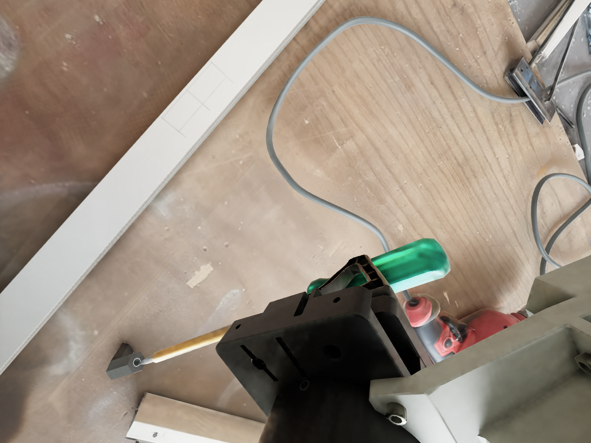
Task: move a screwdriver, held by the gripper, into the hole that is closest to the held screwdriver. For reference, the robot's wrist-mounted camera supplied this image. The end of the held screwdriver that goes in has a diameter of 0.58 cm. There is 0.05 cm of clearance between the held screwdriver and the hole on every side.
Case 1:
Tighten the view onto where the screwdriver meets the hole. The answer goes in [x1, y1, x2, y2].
[100, 320, 200, 420]
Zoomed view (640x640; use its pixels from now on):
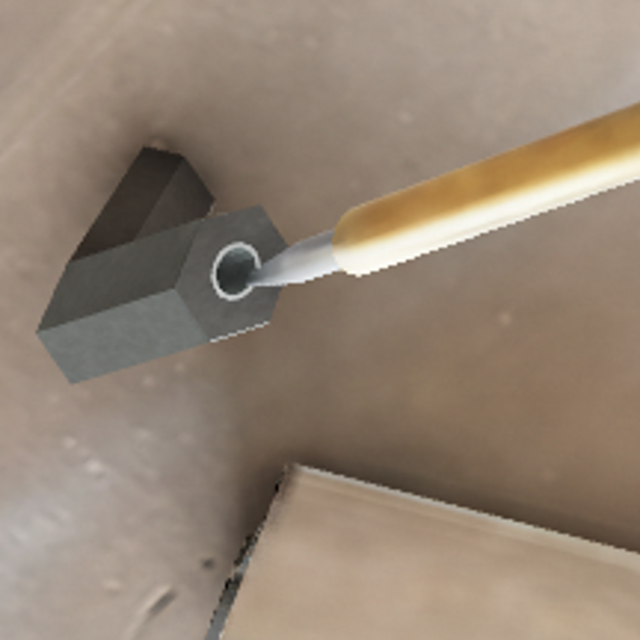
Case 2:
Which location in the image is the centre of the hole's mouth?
(236, 270)
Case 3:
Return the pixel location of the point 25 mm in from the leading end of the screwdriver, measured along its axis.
(356, 241)
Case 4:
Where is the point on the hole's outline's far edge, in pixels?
(256, 264)
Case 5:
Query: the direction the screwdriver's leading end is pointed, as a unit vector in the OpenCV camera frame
[-0.84, 0.42, 0.34]
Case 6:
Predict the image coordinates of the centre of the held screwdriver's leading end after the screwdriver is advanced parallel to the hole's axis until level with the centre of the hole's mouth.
(241, 282)
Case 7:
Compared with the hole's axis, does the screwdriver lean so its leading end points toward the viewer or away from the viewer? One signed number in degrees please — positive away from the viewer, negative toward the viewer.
5
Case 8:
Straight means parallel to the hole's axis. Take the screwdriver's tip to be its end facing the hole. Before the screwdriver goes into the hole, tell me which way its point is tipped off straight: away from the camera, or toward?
Away
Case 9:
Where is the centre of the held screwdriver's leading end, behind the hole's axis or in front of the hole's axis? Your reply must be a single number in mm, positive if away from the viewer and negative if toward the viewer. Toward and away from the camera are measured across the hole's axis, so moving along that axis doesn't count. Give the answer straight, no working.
0.6
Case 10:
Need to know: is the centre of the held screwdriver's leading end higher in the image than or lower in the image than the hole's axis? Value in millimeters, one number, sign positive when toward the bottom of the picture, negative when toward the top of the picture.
1.9
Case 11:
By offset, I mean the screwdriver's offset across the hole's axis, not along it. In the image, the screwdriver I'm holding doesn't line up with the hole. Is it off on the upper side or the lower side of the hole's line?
lower
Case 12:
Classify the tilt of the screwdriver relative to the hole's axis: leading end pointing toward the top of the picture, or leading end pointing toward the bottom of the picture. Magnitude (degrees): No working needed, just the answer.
1° down
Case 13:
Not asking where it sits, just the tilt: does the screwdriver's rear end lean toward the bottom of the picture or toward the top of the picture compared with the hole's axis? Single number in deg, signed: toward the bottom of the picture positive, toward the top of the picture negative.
-1
